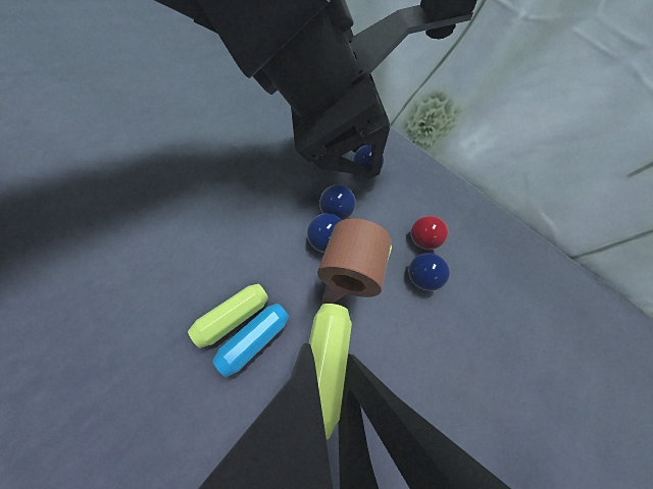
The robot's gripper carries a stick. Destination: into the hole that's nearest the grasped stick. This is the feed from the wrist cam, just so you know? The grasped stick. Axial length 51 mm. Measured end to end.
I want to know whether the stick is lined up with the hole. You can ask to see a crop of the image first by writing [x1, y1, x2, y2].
[210, 230, 400, 420]
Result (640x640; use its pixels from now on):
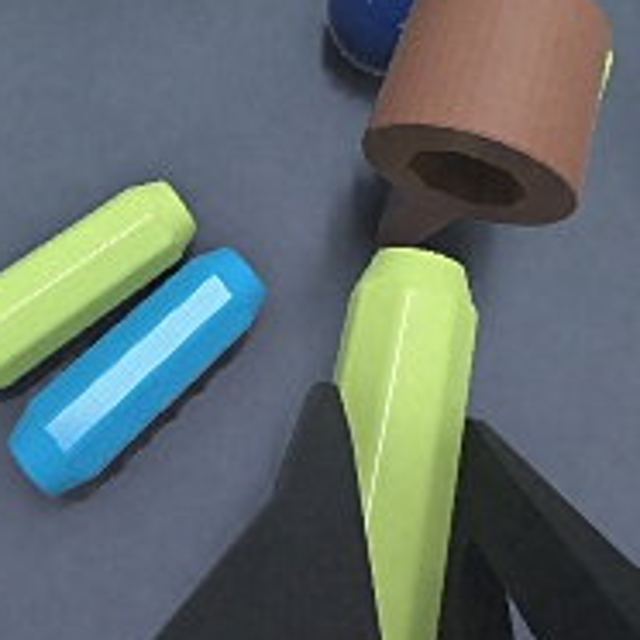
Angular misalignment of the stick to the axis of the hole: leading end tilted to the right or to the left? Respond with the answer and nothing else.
left
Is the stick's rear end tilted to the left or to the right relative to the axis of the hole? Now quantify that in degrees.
right, 6.8°
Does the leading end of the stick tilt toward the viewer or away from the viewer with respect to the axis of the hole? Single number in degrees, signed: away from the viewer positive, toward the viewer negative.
-0.1
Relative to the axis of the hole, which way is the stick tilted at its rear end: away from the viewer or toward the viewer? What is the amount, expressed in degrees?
away, 0.1°
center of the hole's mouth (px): [465, 179]
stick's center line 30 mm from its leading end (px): [382, 482]
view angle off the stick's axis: 75.5°
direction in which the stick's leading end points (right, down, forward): [0.19, -0.84, 0.50]
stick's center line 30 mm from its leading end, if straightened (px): [356, 475]
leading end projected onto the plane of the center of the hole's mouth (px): [448, 168]
